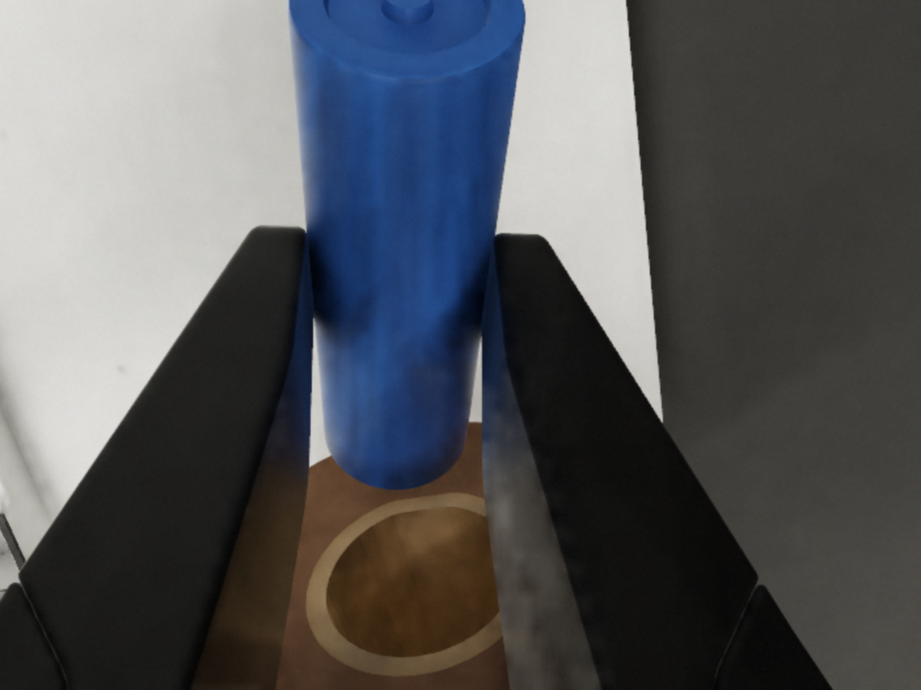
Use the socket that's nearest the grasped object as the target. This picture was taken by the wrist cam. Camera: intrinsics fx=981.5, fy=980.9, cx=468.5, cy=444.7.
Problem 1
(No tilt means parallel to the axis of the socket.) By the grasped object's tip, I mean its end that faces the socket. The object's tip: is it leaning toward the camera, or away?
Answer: away

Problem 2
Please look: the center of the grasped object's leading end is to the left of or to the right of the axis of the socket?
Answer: right

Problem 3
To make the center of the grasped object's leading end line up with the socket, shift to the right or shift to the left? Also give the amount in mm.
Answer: left, 2 mm

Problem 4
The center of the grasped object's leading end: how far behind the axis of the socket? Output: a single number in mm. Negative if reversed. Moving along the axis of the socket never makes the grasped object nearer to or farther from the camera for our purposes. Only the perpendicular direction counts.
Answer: 9

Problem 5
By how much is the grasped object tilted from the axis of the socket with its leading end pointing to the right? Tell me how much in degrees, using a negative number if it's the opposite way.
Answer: -10

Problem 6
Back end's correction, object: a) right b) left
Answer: b
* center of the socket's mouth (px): (420, 576)
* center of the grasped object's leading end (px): (396, 433)
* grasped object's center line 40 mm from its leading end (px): (405, 133)
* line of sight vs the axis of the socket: 44°
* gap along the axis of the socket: 13 mm
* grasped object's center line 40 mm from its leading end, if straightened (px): (278, 55)
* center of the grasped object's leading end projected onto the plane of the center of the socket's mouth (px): (421, 516)
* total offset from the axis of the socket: 9 mm
